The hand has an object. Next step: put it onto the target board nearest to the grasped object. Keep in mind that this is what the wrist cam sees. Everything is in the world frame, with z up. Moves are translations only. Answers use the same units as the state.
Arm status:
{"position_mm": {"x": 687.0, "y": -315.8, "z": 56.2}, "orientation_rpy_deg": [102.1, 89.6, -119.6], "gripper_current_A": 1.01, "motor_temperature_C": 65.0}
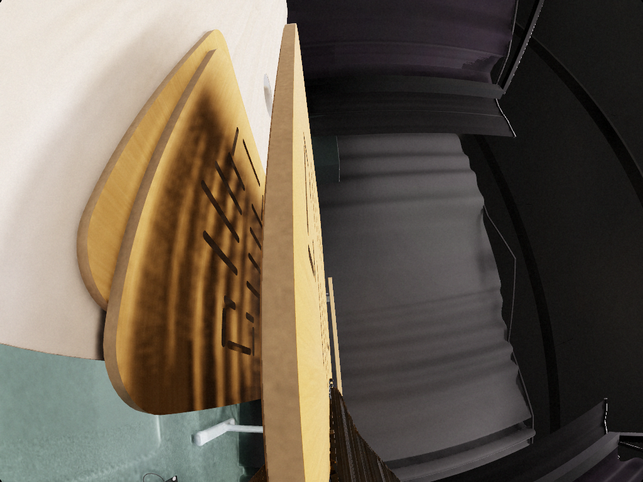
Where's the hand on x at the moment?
687.0 mm
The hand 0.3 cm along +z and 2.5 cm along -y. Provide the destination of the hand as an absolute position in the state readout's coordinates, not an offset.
{"x": 687.0, "y": -340.8, "z": 59.2}
